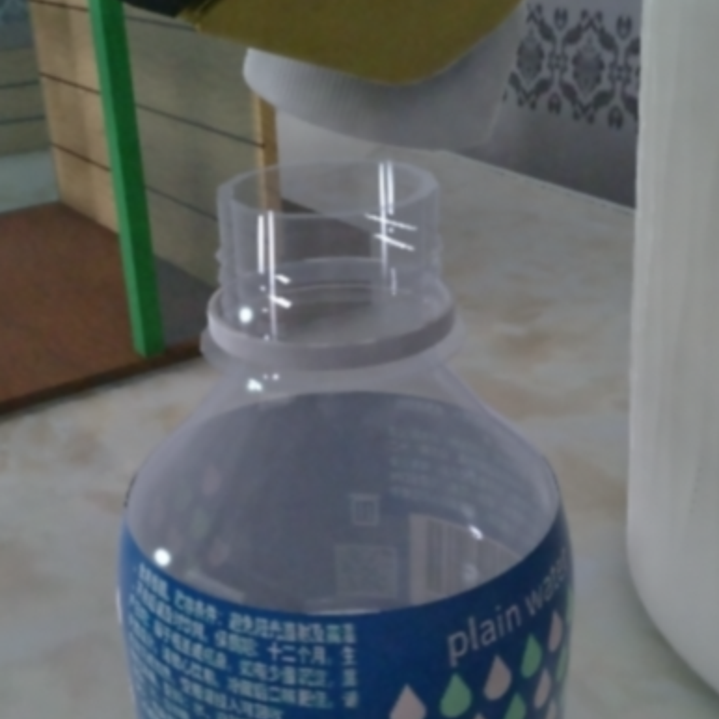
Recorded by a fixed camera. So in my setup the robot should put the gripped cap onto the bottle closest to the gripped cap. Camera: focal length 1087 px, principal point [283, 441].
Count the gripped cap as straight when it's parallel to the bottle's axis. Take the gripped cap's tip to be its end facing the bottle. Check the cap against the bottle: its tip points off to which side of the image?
Left

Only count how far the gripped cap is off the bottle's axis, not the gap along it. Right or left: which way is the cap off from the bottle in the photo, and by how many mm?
Right, 5.4 mm

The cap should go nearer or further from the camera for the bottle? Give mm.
Nearer, 8.3 mm.

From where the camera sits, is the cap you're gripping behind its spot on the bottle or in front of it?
Behind

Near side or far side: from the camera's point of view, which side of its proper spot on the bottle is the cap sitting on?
Far side

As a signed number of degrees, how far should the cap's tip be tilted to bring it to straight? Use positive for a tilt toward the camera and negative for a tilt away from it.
+6°

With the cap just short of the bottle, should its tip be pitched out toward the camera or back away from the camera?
Out toward the camera

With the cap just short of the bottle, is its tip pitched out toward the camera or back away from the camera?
Back away from the camera
